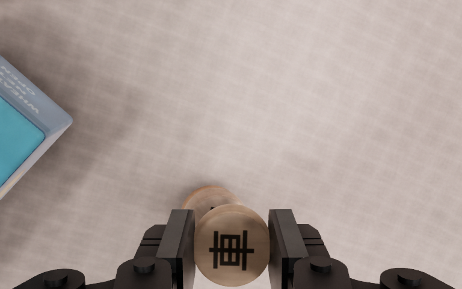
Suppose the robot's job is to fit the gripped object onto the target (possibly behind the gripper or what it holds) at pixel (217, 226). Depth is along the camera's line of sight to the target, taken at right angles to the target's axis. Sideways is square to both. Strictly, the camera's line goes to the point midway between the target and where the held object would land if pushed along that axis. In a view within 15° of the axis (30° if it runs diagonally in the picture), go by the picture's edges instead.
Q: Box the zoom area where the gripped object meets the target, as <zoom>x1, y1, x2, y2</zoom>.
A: <zoom>130, 119, 300, 289</zoom>
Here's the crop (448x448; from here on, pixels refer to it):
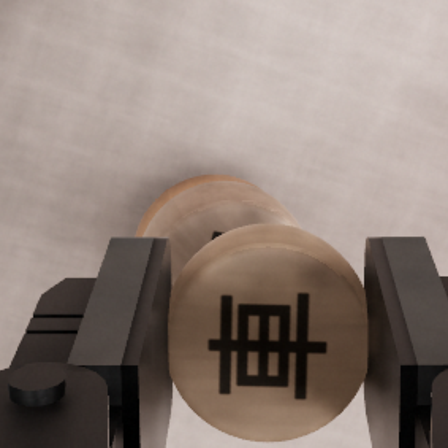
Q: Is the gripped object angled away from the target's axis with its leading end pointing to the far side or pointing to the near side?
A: Far side
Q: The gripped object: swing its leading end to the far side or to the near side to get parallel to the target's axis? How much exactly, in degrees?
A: 10° to the near side
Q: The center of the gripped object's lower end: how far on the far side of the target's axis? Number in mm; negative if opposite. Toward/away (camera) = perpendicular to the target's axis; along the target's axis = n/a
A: -4
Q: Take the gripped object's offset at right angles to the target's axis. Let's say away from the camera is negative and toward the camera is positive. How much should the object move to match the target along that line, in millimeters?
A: -4 mm
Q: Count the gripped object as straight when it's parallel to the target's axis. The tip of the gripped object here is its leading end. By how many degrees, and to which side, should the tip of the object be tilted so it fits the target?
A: 9° to the left
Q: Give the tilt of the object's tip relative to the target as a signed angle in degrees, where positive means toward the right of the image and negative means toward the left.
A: +9°
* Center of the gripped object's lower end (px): [268, 316]
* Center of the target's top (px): [231, 283]
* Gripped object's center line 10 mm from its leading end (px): [267, 344]
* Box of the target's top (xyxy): [145, 200, 315, 363]
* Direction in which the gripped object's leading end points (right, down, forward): [0.00, -0.14, 0.99]
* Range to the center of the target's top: 18.9 cm
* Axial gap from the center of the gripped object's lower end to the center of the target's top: 22 mm
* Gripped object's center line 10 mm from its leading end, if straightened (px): [286, 350]
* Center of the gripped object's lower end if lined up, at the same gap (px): [265, 350]
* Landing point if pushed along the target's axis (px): [233, 253]
